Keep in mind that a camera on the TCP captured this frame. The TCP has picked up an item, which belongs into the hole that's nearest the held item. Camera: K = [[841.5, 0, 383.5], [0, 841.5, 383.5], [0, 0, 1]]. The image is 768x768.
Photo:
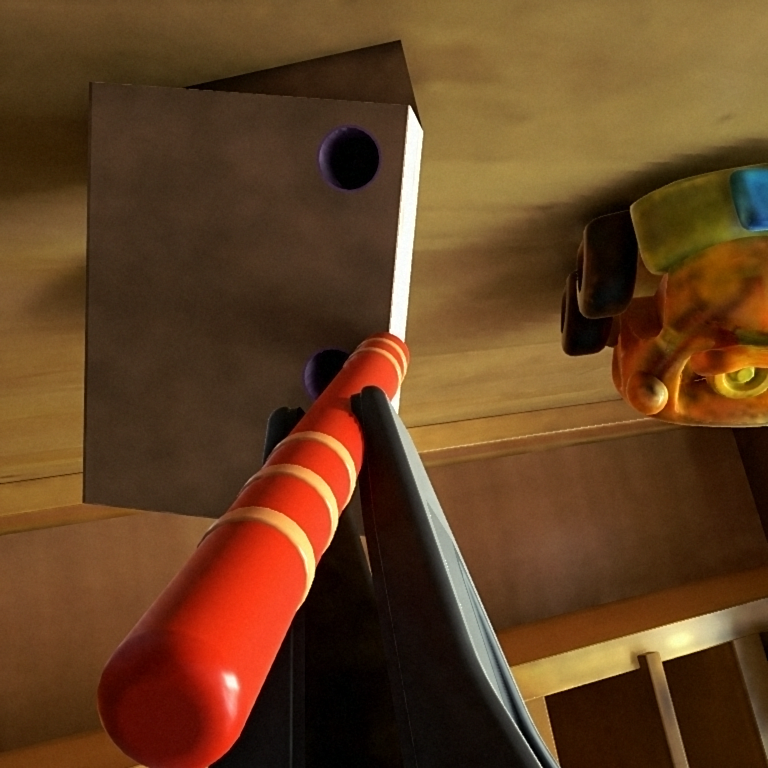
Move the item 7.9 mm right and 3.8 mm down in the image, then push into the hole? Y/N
No. That move goes the wrong way. Swing the item's back end 3° up in the image, pivoting on its leading end. Move the item 7.9 mm left and 3.8 mm down in the image. Then slide it straight in.
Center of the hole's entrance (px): (332, 377)
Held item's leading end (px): (385, 355)
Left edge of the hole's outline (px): (304, 377)
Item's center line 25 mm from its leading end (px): (358, 398)
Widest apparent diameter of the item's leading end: 50 px
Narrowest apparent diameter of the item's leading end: 49 px
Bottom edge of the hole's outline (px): (333, 406)
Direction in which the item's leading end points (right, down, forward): [0.12, -0.23, 0.97]
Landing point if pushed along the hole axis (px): (386, 353)
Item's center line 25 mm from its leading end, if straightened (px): (363, 388)
